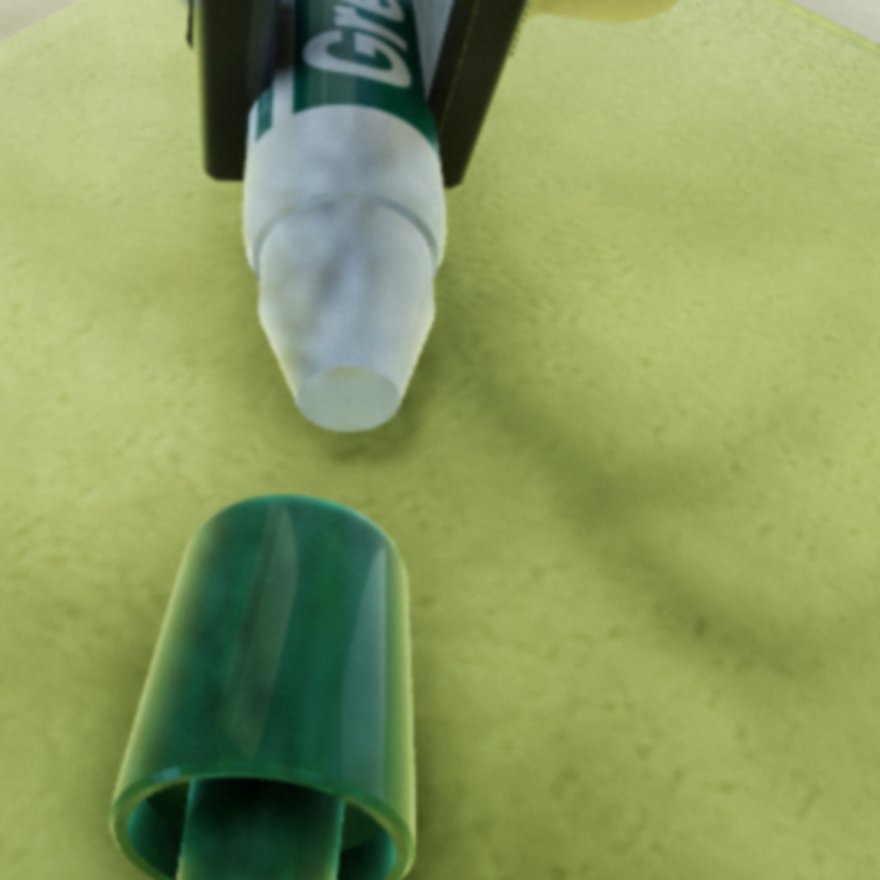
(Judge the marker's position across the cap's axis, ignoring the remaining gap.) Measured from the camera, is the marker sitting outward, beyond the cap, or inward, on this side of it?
Inward
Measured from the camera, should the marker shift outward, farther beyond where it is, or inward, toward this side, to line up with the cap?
Outward
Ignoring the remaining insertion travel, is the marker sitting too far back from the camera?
No.
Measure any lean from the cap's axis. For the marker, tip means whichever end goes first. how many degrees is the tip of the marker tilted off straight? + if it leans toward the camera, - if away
-8°
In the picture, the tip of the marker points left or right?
right
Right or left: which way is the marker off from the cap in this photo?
It's off to the right.
